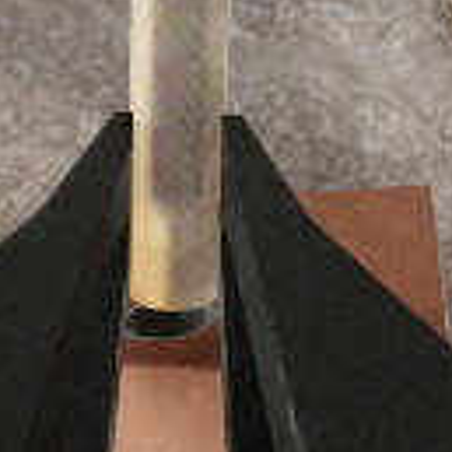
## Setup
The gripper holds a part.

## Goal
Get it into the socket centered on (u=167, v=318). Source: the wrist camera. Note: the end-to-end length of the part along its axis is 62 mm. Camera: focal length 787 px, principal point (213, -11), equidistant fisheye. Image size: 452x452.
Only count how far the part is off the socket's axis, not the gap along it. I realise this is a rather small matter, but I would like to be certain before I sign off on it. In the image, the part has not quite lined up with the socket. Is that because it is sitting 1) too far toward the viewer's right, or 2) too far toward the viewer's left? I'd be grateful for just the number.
1
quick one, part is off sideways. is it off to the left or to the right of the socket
to the right
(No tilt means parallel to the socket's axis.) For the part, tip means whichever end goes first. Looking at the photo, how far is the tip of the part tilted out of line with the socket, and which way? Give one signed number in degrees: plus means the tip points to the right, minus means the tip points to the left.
-8°
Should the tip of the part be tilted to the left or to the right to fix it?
The tip should be tilted to the right.
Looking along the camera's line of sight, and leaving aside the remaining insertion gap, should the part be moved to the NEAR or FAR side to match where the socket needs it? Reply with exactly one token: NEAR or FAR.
FAR
